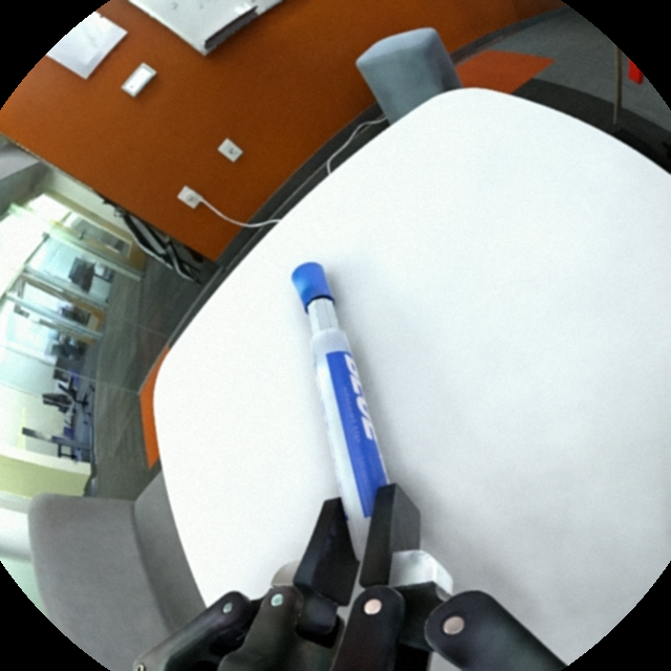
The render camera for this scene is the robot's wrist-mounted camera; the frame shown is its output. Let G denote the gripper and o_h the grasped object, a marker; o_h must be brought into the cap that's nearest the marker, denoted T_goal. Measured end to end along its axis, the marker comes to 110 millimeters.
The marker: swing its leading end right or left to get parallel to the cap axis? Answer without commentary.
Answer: left

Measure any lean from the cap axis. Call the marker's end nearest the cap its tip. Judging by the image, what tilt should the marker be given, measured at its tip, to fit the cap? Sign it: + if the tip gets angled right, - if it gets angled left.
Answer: -6°

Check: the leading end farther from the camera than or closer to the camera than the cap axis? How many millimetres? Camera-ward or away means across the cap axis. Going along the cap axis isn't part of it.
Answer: closer, 1.5 mm

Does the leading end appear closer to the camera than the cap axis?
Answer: yes
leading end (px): (320, 307)
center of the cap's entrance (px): (319, 305)
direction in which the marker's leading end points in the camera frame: [-0.21, -0.81, 0.54]
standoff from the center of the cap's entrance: 2.1 mm
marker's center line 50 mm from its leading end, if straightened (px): (356, 399)
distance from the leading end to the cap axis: 1.5 mm
